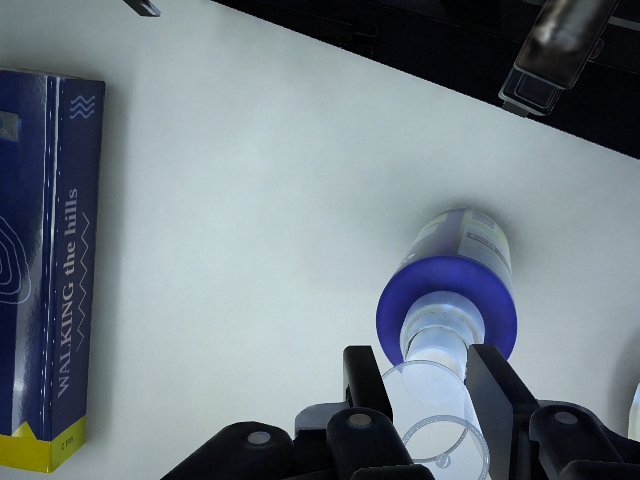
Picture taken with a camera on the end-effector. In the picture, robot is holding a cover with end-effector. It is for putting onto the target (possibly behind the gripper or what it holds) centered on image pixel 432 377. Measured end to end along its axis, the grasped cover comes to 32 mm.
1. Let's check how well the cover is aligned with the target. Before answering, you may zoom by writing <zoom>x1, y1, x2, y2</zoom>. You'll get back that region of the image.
<zoom>300, 240, 540, 480</zoom>
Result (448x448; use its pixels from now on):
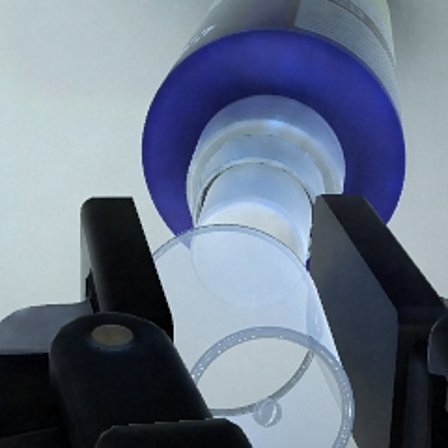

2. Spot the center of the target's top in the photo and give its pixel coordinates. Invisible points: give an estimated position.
[247, 257]

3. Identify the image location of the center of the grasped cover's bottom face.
[222, 319]

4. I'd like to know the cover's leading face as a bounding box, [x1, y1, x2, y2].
[124, 222, 320, 414]

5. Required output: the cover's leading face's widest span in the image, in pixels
196

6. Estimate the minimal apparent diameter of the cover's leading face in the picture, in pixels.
191

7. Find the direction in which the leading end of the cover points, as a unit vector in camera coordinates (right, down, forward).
[-0.01, -0.07, 1.00]

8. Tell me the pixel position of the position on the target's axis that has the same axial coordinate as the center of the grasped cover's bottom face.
[228, 336]

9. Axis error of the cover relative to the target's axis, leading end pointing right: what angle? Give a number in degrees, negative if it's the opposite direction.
-13

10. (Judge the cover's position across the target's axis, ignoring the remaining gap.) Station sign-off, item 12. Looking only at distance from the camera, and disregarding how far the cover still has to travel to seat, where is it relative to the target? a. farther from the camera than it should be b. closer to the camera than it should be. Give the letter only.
b

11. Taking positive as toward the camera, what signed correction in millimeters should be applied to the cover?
-2.0 mm

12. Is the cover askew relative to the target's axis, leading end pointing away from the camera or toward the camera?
away

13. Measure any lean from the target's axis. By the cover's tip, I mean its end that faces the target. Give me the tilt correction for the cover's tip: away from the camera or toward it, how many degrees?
Toward the camera, 9°

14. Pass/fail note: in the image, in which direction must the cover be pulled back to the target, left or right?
Right

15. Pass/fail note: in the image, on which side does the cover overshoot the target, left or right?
Left
